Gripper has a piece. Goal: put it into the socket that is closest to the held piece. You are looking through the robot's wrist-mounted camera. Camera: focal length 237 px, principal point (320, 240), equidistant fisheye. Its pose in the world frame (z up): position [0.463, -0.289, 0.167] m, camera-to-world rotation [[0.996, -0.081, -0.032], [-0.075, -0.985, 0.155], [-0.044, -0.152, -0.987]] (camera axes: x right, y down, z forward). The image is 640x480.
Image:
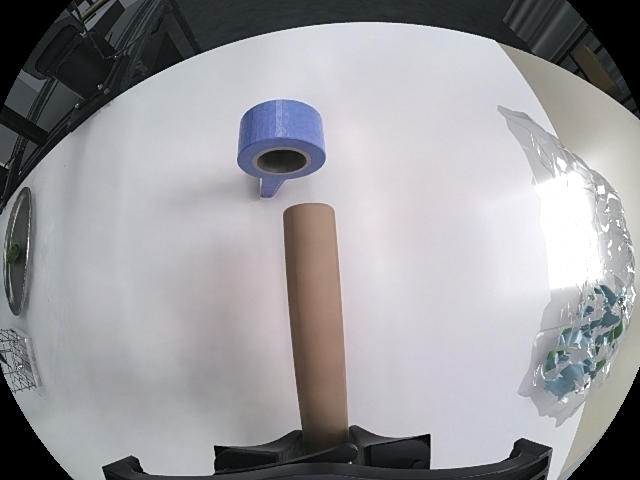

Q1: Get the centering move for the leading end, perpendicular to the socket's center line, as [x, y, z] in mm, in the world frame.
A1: [-12.8, 0.0, 1.2]
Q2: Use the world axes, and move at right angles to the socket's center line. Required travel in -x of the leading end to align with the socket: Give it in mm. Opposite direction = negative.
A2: 12.8
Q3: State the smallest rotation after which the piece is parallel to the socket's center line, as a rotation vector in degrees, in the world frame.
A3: [-2, 0, 0]
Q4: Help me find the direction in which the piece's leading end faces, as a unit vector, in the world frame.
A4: [0.00, 1.00, 0.03]
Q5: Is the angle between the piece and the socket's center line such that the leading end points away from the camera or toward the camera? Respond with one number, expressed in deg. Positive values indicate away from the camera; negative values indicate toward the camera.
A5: -2
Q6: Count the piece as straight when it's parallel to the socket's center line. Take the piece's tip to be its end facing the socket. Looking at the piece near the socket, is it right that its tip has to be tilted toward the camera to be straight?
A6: No
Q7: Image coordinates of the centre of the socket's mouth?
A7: (281, 162)
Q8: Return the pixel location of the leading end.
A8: (308, 208)
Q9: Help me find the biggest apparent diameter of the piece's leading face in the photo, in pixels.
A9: 50
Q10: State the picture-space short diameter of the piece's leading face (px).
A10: 13
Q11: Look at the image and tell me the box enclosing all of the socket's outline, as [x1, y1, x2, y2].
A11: [256, 149, 306, 173]
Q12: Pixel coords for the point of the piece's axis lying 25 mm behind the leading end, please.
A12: (311, 258)
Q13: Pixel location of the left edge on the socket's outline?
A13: (256, 164)
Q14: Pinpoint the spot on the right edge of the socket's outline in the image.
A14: (306, 161)
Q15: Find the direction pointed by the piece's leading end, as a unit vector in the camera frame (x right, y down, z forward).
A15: [-0.07, -0.99, 0.12]
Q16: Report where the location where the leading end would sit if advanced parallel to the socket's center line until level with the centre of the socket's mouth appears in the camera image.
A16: (305, 160)
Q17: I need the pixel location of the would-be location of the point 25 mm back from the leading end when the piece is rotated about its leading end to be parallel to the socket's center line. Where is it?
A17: (312, 258)
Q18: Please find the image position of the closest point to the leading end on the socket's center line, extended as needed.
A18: (283, 210)
